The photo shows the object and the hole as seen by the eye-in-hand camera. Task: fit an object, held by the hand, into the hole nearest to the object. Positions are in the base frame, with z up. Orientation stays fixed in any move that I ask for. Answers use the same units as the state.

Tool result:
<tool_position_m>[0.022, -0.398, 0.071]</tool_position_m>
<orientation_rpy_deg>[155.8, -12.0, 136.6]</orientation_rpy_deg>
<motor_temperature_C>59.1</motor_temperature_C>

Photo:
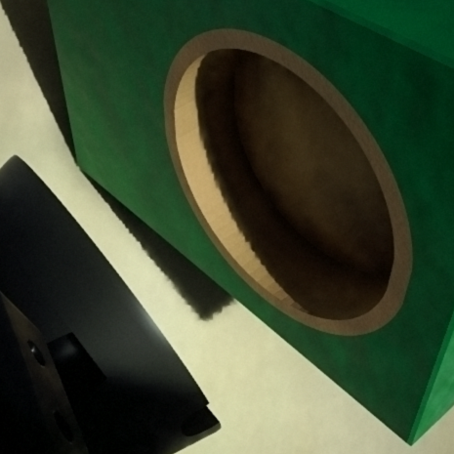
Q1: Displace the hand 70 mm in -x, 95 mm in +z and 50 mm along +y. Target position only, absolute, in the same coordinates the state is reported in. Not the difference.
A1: [-0.048, -0.348, 0.166]
